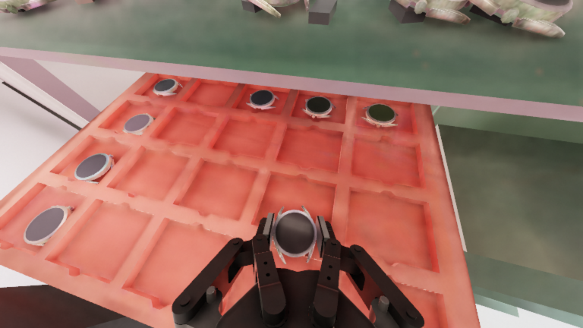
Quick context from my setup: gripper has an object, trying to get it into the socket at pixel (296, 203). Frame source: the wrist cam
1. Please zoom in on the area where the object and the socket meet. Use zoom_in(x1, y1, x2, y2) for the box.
zoom_in(170, 68, 430, 328)
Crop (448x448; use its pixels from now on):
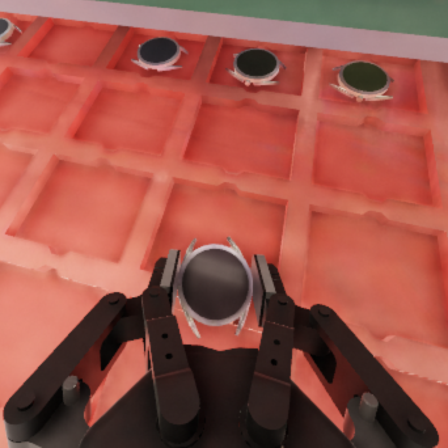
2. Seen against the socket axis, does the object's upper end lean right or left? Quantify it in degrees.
5.6° right
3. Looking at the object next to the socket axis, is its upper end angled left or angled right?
Right
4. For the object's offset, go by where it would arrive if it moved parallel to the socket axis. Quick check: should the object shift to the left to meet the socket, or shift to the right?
It should shift to the right.
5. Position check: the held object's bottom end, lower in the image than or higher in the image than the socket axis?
Lower
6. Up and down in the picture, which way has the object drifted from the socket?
Down
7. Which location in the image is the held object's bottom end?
(214, 284)
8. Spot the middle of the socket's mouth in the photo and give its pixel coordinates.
(217, 232)
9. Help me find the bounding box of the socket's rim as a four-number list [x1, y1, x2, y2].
[136, 171, 289, 312]
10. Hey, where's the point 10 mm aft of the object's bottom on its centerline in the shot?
(215, 282)
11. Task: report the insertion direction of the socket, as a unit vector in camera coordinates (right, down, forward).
[0.05, 0.52, 0.86]
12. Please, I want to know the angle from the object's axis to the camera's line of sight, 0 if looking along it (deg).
6.4
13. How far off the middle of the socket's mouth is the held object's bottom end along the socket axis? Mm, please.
Hard to tell from this far: probably 0 to 20 mm. A closer look would settle it.
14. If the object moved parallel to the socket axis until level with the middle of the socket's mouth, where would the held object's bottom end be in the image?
(214, 285)
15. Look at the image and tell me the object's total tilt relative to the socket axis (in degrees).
6.9
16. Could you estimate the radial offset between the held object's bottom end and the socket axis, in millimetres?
35.2
